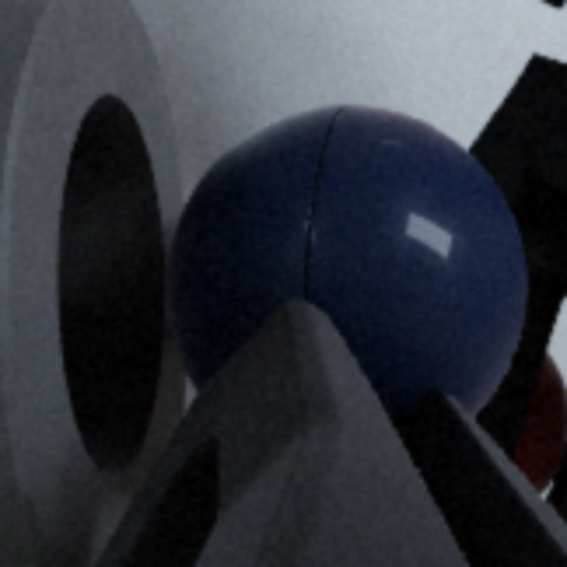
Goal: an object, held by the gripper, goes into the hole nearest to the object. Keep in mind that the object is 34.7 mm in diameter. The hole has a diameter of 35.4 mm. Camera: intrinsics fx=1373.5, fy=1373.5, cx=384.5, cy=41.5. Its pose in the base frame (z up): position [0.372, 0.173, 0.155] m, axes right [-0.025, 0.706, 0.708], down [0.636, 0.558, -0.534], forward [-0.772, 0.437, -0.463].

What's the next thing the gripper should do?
Tilt the object's rear end 5° up in the image and 5° away from the camera, pivoting on its leading end. Move the object 6.3 mm towards the camera. Then slide it straight in.
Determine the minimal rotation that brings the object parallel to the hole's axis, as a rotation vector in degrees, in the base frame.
[-1, -5, 4]
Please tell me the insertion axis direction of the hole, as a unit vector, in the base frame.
[0.00, -0.63, -0.78]
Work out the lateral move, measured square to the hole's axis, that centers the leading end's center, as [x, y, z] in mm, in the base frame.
[4.2, -3.6, 3.0]
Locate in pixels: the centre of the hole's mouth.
(118, 280)
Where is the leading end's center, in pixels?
(175, 277)
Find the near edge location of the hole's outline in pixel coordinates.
(57, 283)
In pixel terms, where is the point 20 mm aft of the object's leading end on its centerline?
(373, 284)
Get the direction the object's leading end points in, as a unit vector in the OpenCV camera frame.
[-0.98, 0.00, 0.18]
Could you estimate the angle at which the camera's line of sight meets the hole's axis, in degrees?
74
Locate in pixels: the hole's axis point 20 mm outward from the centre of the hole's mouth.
(326, 270)
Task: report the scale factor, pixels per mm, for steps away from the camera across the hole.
3.0
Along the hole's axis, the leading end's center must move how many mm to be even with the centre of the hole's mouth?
4.0 mm
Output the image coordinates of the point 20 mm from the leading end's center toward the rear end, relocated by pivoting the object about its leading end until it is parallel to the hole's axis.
(376, 267)
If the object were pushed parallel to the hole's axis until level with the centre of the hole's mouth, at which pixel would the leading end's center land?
(136, 279)
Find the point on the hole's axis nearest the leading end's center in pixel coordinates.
(159, 278)
